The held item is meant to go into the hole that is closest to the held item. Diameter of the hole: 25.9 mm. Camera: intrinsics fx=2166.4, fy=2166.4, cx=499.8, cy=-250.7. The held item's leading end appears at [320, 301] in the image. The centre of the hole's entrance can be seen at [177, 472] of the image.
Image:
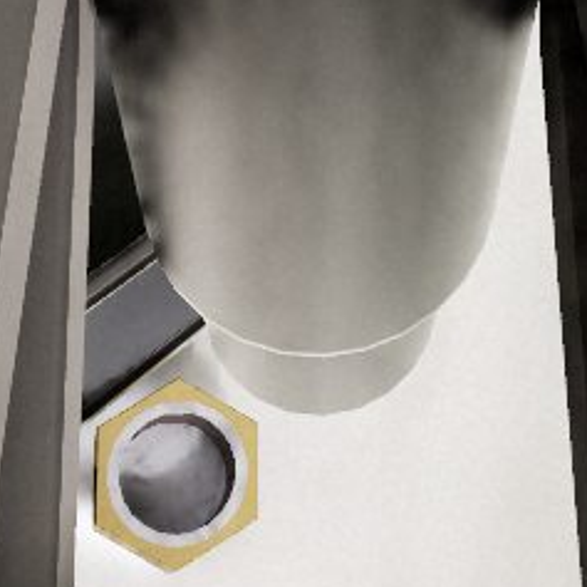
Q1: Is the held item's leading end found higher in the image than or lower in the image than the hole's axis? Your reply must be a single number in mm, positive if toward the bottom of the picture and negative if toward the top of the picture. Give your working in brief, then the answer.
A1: Leading end at [320, 301], hole at [177, 472]
Gap along the axis ≈ 309.9 mm
Pushed straight in, it lands at [169, 472]
Its miss has a component of 0.3 px toward the top of the picture
Scale that way ≈ 4.71 px/mm
Offset = 0.3 / 4.71 = 0.1 mm
Answer: -0.1
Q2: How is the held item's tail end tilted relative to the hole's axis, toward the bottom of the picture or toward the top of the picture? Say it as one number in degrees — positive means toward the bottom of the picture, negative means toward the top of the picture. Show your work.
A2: Leading end at [320, 301]
50 mm back along its center line: [319, 105]
If it were straight, that would be at [397, 214]
The difference has a component of 108.7 px toward the top of the picture
At about 13.83 px/mm, that's 108.7 / 13.83 = 7.9 mm
Its tail end leans asin(7.9 / 50) = 9° that way, so its leading end points toward the bottom of the picture
Answer: -9
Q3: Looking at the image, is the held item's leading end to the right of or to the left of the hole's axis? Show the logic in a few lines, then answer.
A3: Leading end at [320, 301], hole at [177, 472]
Gap along the axis ≈ 309.9 mm
Pushed straight in, it lands at [169, 472]
Its miss has a component of 8.6 px to the left
Scale that way ≈ 4.51 px/mm
Offset = 8.6 / 4.51 = 1.9 mm
Answer: left
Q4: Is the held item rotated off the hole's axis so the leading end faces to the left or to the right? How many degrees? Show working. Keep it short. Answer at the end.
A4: Leading end at [320, 301]
50 mm back along its center line: [319, 105]
If it were straight, that would be at [397, 214]
The difference has a component of 78.6 px to the left
At about 13.75 px/mm, that's 78.6 / 13.75 = 5.7 mm
Its tail end leans asin(5.7 / 50) = 7° that way, so its leading end points to the right
Answer: right, 7 degrees
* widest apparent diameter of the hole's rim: 123 px
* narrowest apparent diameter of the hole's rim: 115 px
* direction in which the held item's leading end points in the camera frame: [-0.07, 0.50, 0.86]
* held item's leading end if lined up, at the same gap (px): [341, 302]
